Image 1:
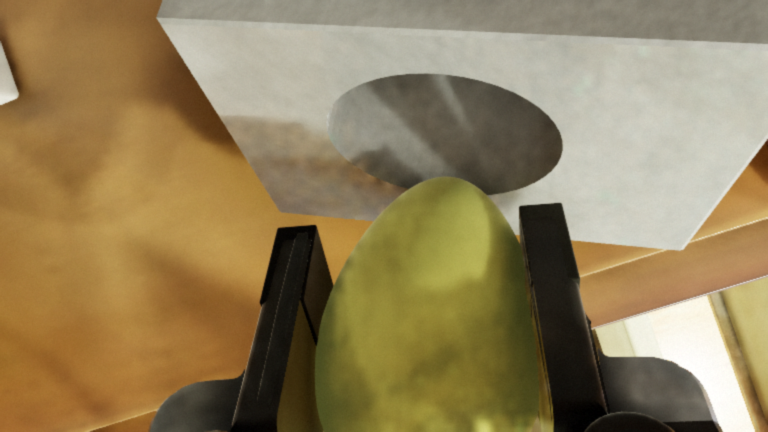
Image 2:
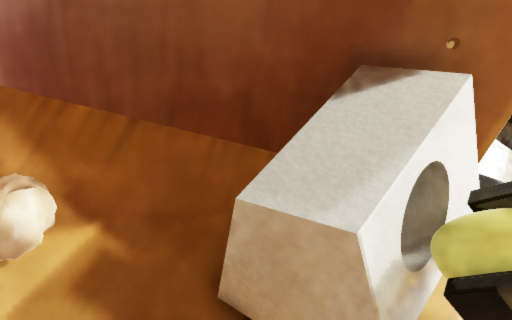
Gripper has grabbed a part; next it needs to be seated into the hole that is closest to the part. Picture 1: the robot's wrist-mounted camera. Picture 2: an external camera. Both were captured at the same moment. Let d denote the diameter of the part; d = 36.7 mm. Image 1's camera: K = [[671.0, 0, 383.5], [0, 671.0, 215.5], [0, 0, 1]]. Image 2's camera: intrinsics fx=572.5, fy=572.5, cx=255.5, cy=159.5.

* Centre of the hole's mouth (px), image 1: (441, 144)
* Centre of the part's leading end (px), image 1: (451, 181)
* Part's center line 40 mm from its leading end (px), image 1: (423, 406)
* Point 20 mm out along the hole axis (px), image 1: (425, 257)
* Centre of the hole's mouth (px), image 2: (426, 217)
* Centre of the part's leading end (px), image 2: (432, 241)
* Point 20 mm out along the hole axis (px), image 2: (486, 232)
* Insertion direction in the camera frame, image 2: [-0.77, -0.18, 0.61]
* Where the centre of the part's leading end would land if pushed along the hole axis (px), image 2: (431, 241)
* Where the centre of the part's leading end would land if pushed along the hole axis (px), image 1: (451, 180)
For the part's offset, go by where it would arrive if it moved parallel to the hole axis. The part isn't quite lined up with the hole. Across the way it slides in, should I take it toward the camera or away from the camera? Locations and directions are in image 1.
toward
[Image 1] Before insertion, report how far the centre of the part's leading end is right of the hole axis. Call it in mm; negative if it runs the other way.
2.4
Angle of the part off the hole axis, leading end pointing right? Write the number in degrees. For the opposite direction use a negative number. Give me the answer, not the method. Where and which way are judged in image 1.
-1
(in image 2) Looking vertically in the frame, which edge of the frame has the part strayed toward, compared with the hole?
The bottom edge
